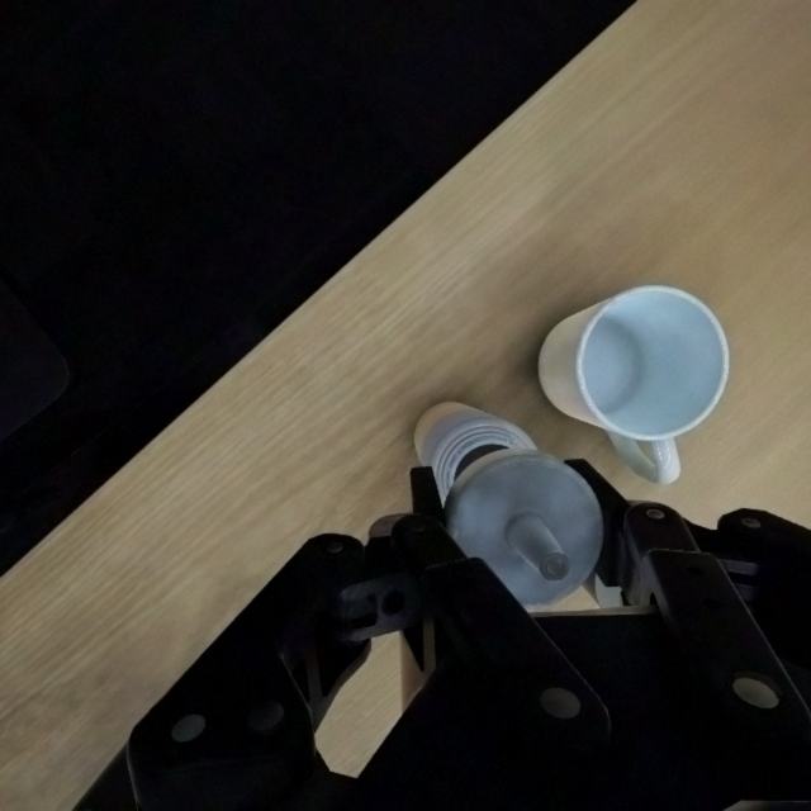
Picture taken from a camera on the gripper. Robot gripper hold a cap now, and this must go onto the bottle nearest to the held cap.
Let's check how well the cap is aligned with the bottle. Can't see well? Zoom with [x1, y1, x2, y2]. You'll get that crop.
[330, 330, 620, 620]
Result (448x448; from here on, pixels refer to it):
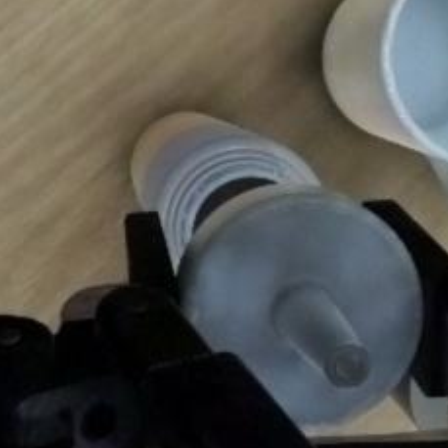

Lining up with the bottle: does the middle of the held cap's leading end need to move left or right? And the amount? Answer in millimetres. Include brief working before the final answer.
Leading end at (288, 296), bottle at (251, 235)
Gap along the axis ≈ 65.7 mm
Pushed straight on, it lands at (227, 225)
Its miss has a component of 23.9 px left
Scale that way ≈ 3.95 px/mm
Offset = 23.9 / 3.95 = 6.1 mm
Final answer: right, 6.1 mm

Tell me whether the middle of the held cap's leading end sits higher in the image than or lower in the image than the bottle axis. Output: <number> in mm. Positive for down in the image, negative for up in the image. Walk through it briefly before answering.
Leading end at (288, 296), bottle at (251, 235)
Gap along the axis ≈ 65.7 mm
Pushed straight on, it lands at (227, 225)
Its miss has a component of 10.4 px up in the image
Scale that way ≈ 3.93 px/mm
Offset = 10.4 / 3.93 = 2.6 mm
Final answer: -2.6

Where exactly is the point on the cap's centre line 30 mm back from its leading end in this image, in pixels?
(340, 356)

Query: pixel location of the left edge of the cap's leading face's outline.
(173, 297)

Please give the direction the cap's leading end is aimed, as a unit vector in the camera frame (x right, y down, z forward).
[-0.03, -0.06, 1.00]

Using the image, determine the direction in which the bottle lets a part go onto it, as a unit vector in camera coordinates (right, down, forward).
[-0.03, -0.06, 1.00]

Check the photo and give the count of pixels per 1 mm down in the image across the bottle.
3.9

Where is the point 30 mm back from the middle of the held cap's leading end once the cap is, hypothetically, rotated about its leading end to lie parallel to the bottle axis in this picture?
(339, 356)
